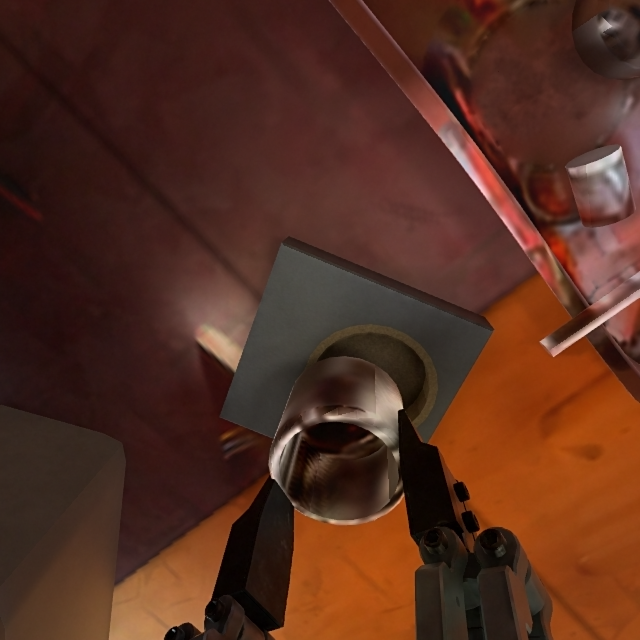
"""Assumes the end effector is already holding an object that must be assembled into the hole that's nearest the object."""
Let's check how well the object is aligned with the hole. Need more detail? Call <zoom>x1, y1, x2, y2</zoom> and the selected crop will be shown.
<zoom>200, 240, 490, 530</zoom>
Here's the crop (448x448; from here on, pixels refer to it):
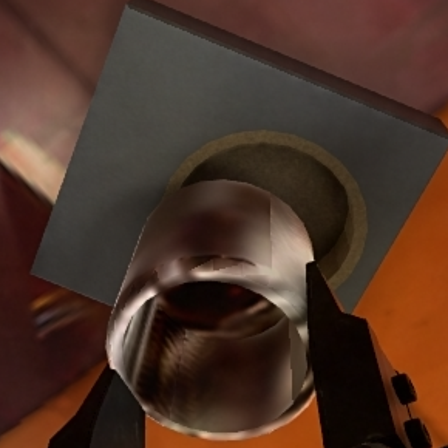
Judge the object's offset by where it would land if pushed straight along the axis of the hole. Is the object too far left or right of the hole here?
left
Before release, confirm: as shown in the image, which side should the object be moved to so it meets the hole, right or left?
Right
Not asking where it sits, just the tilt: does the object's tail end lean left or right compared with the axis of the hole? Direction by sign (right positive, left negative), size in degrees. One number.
-0.7
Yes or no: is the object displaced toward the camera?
No
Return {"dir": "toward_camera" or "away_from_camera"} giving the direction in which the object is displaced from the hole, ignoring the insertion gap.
{"dir": "away_from_camera"}
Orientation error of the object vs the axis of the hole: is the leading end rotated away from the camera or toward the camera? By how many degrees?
Toward, 0.1°
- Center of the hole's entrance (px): (261, 226)
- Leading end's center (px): (224, 259)
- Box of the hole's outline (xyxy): [171, 142, 354, 304]
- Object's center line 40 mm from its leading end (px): (213, 344)
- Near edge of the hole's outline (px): (267, 141)
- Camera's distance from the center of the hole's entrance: 20.2 cm
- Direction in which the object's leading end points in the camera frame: [0.12, -0.33, 0.93]
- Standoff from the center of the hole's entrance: 2.8 mm
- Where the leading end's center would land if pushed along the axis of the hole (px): (225, 254)
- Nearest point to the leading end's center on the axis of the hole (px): (261, 231)
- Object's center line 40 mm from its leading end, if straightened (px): (215, 344)
